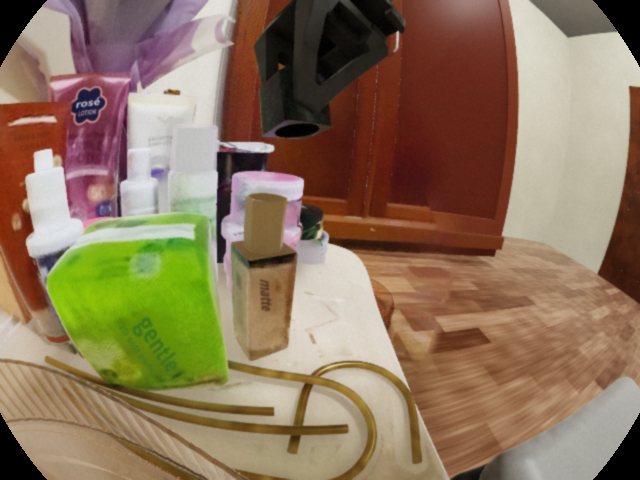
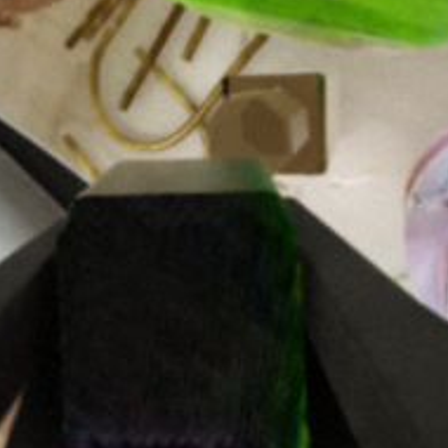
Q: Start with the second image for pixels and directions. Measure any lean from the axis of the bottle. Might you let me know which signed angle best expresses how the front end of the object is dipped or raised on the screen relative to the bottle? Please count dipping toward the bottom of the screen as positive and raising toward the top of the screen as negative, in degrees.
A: +3.4°

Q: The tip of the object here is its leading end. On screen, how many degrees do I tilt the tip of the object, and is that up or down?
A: 3.4°, up

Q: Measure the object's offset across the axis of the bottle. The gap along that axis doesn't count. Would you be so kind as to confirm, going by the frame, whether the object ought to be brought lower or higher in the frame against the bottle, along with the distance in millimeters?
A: Higher, 14.1 mm

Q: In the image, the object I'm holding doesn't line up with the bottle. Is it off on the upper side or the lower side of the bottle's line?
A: lower

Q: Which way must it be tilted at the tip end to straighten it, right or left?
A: right

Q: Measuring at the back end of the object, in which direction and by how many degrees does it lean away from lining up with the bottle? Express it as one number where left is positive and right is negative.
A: -19.1°

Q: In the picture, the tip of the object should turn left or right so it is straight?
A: right
